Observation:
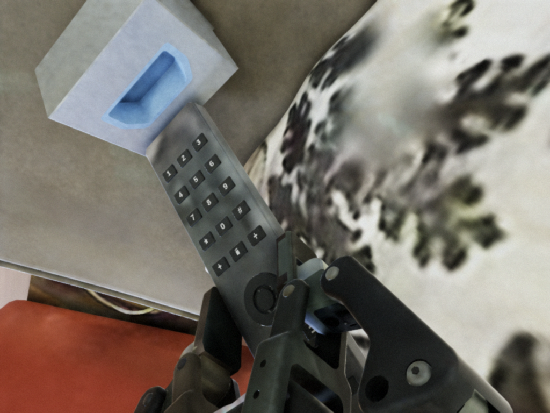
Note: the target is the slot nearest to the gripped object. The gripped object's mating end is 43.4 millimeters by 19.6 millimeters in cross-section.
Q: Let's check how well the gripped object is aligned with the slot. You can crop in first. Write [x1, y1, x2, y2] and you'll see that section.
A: [50, 40, 390, 380]
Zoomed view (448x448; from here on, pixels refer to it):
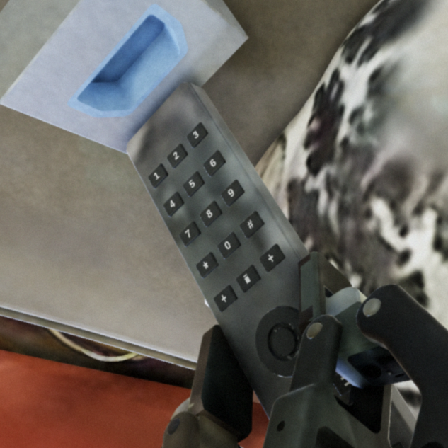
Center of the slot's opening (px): [134, 70]
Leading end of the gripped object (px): [169, 120]
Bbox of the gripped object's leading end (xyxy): [125, 80, 204, 151]
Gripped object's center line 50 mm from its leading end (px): [221, 206]
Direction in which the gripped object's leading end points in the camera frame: [-0.52, -0.77, 0.36]
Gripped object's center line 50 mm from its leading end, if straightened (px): [211, 203]
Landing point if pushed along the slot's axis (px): [167, 117]
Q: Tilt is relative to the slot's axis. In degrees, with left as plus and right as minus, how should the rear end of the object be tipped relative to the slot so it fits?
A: +4°
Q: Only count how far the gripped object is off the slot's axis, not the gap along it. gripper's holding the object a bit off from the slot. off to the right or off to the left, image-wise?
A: to the right
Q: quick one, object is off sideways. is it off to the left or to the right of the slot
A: to the right
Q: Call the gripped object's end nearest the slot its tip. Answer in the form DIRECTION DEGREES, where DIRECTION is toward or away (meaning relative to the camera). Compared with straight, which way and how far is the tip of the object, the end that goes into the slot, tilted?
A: toward 6
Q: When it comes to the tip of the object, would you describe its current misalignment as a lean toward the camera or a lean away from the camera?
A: Toward
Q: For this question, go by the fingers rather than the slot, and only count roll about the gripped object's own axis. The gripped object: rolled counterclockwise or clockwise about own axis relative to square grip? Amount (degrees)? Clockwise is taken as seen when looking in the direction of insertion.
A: Counterclockwise, 1°
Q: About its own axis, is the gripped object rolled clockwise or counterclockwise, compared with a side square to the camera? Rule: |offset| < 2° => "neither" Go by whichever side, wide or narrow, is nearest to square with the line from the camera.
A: Counterclockwise
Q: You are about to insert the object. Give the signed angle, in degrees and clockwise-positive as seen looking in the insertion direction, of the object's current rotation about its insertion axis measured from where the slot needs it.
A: -2°
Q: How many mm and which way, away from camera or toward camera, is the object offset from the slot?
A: 30 mm away from the camera.
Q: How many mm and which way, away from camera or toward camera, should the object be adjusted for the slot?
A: 30 mm toward the camera.
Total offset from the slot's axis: 31 mm
